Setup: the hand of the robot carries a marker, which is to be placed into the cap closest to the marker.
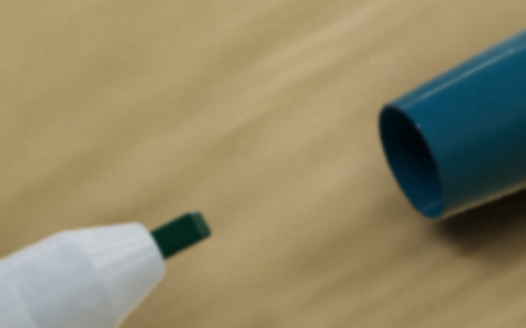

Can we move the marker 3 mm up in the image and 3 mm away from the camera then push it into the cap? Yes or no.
No. That move goes the wrong way. Swing the marker's tail end 2 degrees up in the image and 3 degrees toward the camera, pivoting on its leading end. Shift the marker 3 mm down in the image and 3 mm away from the camera. Then slide it straight in.
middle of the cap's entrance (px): [411, 162]
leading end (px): [208, 220]
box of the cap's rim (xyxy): [380, 106, 443, 217]
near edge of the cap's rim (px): [431, 152]
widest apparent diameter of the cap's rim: 120 px
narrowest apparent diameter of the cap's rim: 43 px
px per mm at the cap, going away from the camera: 3.3
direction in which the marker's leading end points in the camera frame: [0.85, -0.43, 0.29]
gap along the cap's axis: 25 mm
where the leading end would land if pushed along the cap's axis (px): [407, 129]
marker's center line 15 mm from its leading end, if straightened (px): [86, 276]
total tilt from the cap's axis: 3 degrees
